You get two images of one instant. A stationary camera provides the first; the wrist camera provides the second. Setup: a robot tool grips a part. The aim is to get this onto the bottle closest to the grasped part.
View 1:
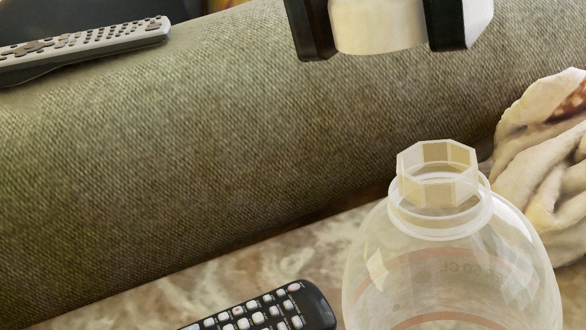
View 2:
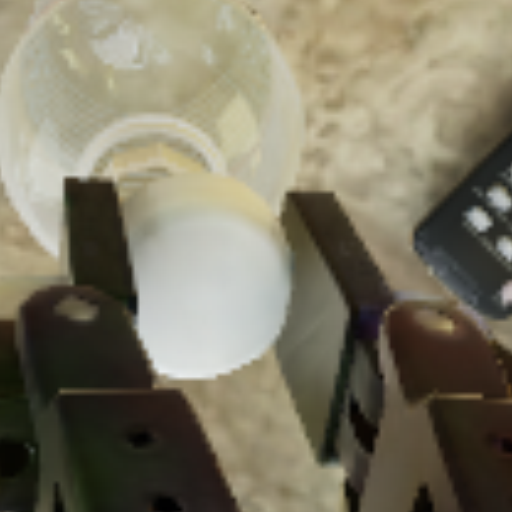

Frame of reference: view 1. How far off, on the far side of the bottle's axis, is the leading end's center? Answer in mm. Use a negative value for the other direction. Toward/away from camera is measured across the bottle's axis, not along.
-6
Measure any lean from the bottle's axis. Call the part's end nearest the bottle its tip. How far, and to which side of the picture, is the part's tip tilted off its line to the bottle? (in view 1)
4° to the right
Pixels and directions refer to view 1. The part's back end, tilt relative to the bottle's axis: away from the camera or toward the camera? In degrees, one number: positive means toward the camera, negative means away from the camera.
-5
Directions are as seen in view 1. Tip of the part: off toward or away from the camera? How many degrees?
Toward, 5°
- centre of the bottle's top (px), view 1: [435, 160]
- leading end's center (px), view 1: [396, 32]
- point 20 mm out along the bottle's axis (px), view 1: [430, 91]
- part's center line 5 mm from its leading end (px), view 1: [392, 9]
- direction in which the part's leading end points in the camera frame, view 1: [0.26, 0.86, 0.44]
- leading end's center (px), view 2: [190, 261]
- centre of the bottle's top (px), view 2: [153, 217]
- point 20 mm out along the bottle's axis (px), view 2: [155, 262]
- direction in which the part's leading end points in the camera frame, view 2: [0.02, -0.39, 0.92]
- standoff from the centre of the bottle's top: 38 mm
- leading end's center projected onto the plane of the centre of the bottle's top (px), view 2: [180, 175]
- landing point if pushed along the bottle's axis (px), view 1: [410, 175]
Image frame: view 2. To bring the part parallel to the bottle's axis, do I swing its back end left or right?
left
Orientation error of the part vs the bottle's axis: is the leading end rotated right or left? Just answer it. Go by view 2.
left
